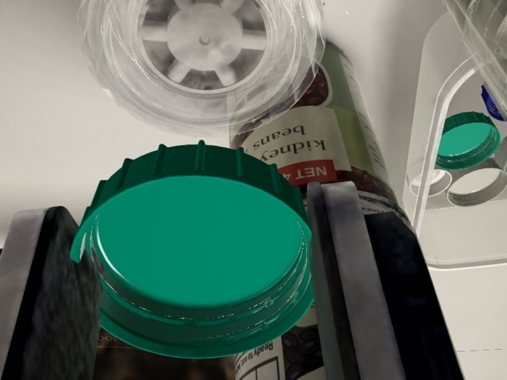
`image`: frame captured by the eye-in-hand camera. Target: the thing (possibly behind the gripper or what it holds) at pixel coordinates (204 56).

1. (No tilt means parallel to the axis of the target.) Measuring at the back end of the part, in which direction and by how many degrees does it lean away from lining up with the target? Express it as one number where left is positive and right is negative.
+2°
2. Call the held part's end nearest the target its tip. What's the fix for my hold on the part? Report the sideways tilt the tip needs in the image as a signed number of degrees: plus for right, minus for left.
-2°
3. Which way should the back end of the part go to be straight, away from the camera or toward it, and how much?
Away from the camera, 14 degrees.
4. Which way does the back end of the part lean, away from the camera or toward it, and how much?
Toward the camera, 14 degrees.
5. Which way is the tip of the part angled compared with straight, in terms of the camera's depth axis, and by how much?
Away from the camera, 14°
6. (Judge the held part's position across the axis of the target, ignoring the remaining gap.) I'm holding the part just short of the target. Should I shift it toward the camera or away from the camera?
I should shift it toward the camera.
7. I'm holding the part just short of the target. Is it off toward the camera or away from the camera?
It's off away from the camera.
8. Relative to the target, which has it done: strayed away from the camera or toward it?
away
